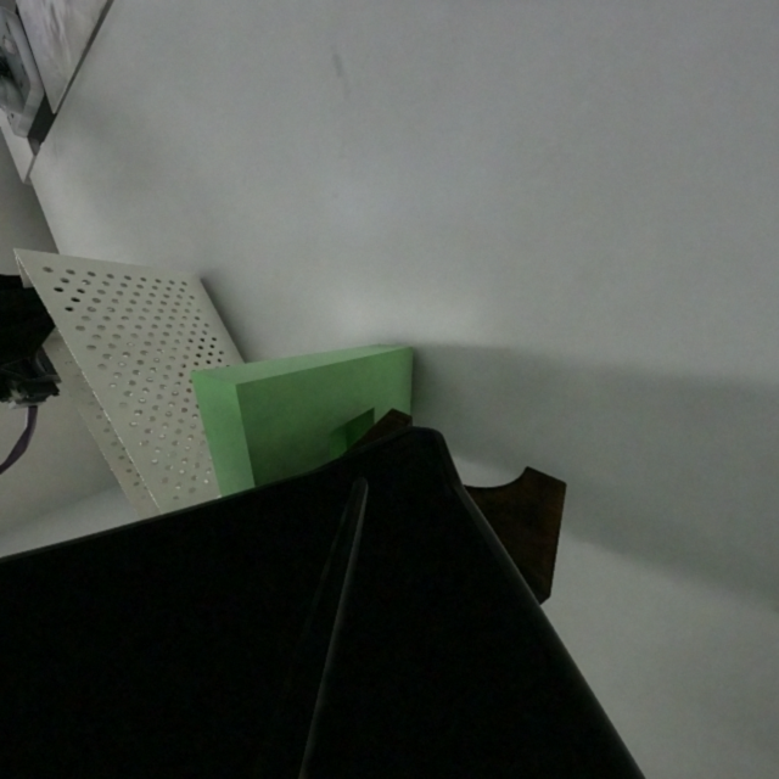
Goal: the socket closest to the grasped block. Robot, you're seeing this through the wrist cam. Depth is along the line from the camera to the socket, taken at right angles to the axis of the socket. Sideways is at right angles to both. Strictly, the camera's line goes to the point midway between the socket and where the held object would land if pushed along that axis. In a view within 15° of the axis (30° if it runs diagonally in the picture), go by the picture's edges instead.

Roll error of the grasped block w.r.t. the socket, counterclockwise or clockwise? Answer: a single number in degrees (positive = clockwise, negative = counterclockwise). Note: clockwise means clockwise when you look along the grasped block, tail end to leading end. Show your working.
Across its leading end, its midline runs from (347, 481) to (394, 432)
Matched to the socket, that would run from (346, 472) to (394, 440)
So it's rolled about 18° counterclockwise
Answer: -18
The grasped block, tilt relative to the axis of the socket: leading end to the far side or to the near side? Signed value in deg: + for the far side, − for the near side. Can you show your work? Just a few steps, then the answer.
If it were straight, the grasped block would be seen about 62° from end-on
It's seen about 62° from end-on
Its tail end leans 62 - 62 = 0°
Answer: 0
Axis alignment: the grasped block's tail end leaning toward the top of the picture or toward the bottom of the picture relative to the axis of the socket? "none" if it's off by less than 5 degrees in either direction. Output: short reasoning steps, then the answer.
Leading end at (373, 454)
50 mm back along its center line: (505, 533)
If it were straight, that would be at (512, 504)
The difference has a component of 30.1 px toward the bottom of the picture
At about 3.69 px/mm, that's 30.1 / 3.69 = 8.2 mm
Its tail end leans asin(8.2 / 50) = 9° that way, so its leading end points toward the top of the picture
Answer: down
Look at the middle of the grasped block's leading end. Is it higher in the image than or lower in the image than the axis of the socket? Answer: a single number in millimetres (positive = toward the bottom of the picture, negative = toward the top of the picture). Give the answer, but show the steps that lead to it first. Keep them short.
Leading end at (373, 454), socket at (355, 449)
Gap along the axis ≈ 11.2 mm
Pushed straight in, it lands at (351, 446)
Its miss has a component of 1.0 px toward the top of the picture
Scale that way ≈ 2.4 px/mm
Offset = 1.0 / 2.4 = 0.4 mm
Answer: -0.4
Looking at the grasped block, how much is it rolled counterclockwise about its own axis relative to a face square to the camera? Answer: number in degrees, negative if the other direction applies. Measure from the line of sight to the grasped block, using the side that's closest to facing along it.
-28
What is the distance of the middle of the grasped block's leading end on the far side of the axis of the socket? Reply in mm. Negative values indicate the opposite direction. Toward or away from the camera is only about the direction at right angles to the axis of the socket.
-3.7
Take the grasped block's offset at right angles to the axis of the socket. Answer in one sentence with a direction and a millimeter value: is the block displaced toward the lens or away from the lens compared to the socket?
It is displaced 3.7 mm toward the lens.
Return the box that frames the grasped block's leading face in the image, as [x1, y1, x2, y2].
[339, 406, 396, 502]
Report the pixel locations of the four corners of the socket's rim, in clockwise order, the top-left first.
(328, 432), (374, 406), (374, 461), (333, 498)
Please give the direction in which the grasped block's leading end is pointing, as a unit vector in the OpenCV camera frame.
[-0.80, -0.30, 0.52]
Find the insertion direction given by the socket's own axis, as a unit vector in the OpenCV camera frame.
[-0.86, -0.16, 0.48]
